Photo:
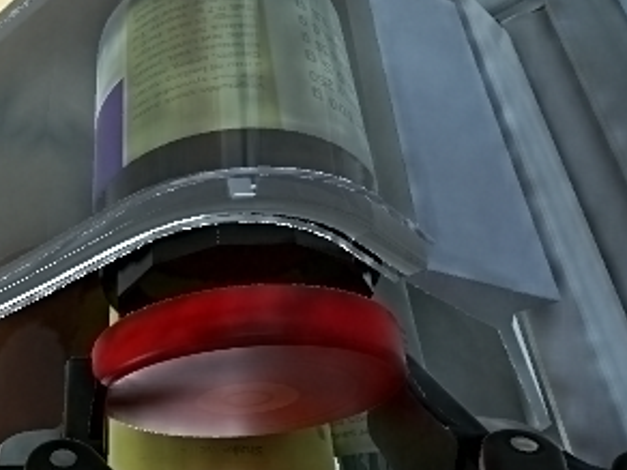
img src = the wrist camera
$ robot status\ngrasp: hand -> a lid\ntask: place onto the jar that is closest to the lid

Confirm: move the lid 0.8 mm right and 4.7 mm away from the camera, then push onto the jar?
No. Tilt the lid's tail end 3 degrees towards the camera, pivoting on its leading end. Then make that move, and guide it straight on.
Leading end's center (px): (241, 349)
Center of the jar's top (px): (241, 311)
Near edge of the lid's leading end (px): (234, 284)
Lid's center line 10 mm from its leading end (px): (246, 394)
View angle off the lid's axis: 69 degrees
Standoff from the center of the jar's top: 11.3 mm
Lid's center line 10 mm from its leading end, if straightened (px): (246, 393)
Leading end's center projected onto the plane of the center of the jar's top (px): (236, 302)
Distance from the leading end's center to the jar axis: 4.8 mm
